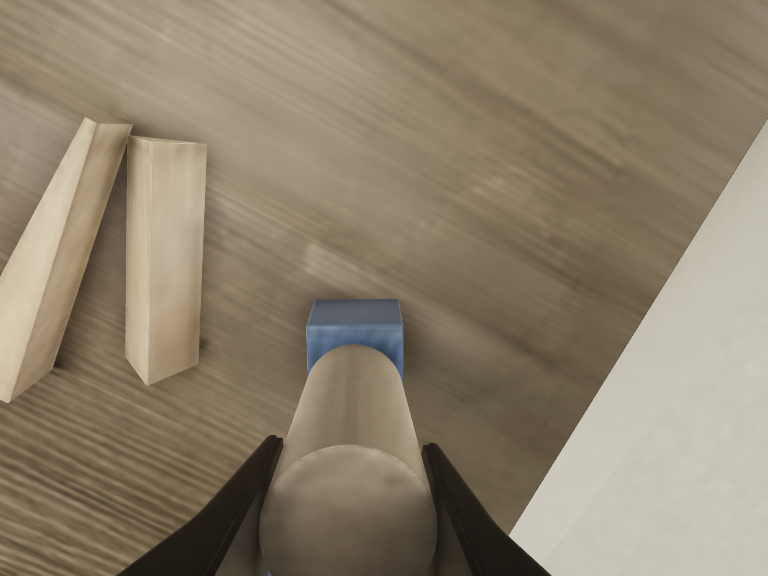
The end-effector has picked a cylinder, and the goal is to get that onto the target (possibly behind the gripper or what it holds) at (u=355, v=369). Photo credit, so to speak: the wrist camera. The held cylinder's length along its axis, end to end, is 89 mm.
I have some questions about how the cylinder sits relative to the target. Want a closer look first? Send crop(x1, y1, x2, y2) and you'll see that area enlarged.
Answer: crop(120, 136, 560, 576)
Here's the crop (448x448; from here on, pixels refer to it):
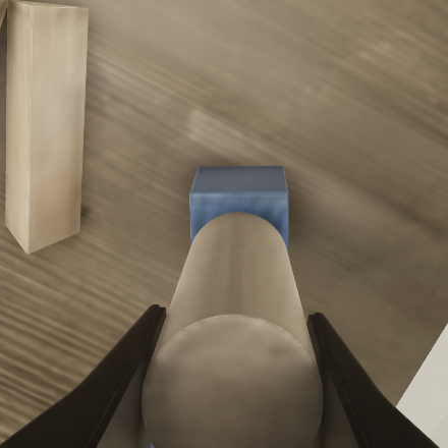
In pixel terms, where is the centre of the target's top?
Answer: (239, 238)
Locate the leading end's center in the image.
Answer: (238, 260)
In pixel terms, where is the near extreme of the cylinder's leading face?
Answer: (241, 211)
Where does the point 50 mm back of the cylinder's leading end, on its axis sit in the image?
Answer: (236, 319)
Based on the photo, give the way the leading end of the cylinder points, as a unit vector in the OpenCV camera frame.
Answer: [-0.04, -0.09, 0.99]
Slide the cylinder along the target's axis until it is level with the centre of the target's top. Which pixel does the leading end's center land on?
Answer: (238, 255)
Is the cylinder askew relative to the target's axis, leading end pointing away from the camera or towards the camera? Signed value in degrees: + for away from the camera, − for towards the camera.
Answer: 9
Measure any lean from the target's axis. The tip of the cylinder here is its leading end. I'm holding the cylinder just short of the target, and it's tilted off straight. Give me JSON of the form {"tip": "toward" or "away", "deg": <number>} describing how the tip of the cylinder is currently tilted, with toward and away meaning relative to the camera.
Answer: {"tip": "away", "deg": 9}
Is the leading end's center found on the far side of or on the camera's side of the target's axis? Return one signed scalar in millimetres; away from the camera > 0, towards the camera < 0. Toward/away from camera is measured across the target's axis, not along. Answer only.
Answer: 5.5
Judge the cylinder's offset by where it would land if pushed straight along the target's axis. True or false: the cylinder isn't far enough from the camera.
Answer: False
